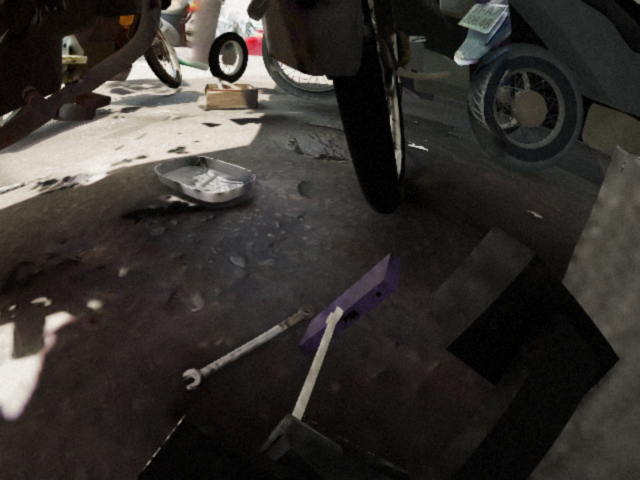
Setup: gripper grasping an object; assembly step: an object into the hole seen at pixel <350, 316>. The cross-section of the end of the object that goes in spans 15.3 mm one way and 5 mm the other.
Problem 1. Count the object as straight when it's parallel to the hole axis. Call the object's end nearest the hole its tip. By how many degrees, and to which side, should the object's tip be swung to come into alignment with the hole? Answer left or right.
2 degrees, right
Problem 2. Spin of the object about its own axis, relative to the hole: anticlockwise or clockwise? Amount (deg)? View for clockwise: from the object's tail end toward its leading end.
Anticlockwise, 4 deg
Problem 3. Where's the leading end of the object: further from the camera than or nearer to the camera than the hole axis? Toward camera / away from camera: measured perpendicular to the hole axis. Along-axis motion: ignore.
Nearer
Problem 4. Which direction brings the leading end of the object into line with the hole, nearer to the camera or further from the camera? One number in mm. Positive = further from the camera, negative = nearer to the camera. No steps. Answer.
+10.5
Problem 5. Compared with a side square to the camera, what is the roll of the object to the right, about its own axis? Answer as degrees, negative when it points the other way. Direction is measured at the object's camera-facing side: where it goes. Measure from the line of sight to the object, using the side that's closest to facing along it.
+20
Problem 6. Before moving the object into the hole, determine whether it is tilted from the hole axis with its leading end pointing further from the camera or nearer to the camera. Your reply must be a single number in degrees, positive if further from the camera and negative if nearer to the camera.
+7
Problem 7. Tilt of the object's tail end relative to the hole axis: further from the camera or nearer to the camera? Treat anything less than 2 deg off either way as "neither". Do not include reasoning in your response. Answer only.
Nearer
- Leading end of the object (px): (336, 310)
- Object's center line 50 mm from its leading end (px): (320, 354)
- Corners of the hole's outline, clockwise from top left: (341, 318), (353, 309), (358, 313), (346, 323)
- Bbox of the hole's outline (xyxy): [341, 309, 358, 323]
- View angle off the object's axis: 37 deg
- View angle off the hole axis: 44 deg
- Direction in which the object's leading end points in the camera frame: [0.25, -0.38, 0.89]
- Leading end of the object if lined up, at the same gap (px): (346, 325)
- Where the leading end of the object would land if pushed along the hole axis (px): (340, 302)
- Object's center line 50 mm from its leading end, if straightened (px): (315, 359)
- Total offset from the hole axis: 15.5 mm
